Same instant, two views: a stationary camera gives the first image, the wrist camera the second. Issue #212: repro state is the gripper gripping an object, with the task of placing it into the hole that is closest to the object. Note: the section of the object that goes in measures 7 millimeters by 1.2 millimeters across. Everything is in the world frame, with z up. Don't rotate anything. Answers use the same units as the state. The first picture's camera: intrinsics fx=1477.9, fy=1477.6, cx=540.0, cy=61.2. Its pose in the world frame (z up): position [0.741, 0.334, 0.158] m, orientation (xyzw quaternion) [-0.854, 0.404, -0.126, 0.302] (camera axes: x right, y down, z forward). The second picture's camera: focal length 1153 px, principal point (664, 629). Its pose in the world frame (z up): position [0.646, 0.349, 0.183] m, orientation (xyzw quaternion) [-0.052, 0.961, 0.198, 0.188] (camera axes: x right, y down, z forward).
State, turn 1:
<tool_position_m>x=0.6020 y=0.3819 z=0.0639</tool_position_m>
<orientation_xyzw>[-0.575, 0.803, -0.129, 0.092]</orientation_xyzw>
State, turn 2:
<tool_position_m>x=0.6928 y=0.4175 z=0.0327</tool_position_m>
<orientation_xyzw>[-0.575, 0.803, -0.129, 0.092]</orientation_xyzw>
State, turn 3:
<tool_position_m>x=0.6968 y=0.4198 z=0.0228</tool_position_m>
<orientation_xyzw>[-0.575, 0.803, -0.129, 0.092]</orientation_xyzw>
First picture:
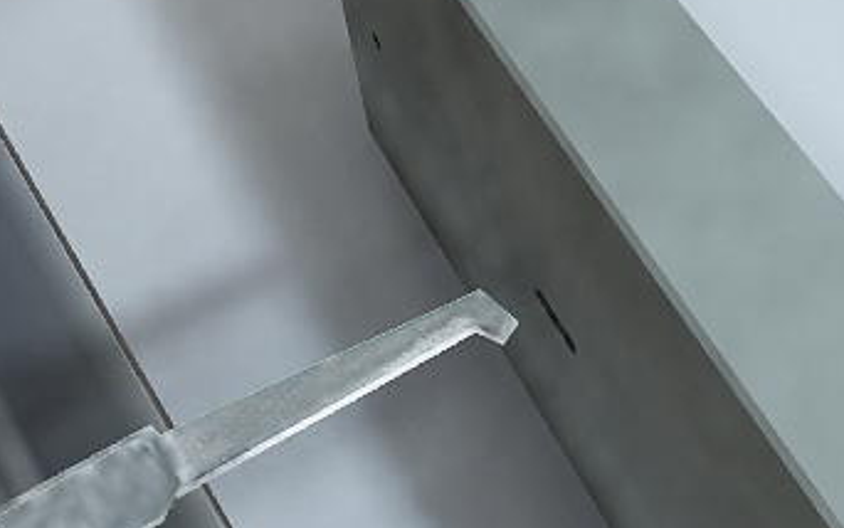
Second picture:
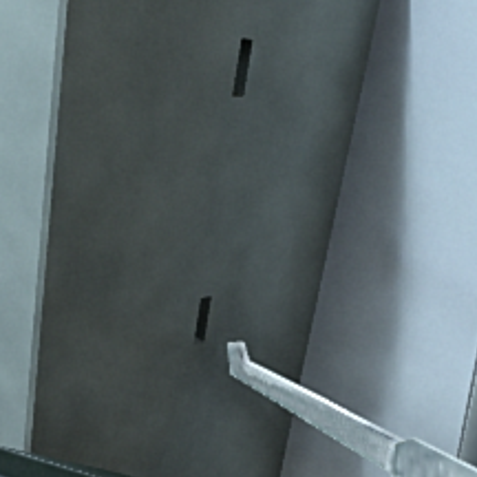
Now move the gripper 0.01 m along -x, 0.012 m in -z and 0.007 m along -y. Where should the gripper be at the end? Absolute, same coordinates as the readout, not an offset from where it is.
x=0.6868 y=0.4128 z=0.0108
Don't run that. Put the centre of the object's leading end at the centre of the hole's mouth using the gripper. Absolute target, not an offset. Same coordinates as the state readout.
x=0.6968 y=0.4135 z=0.0276
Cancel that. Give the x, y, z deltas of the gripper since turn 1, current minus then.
x=0.0948 y=0.0379 z=-0.0411
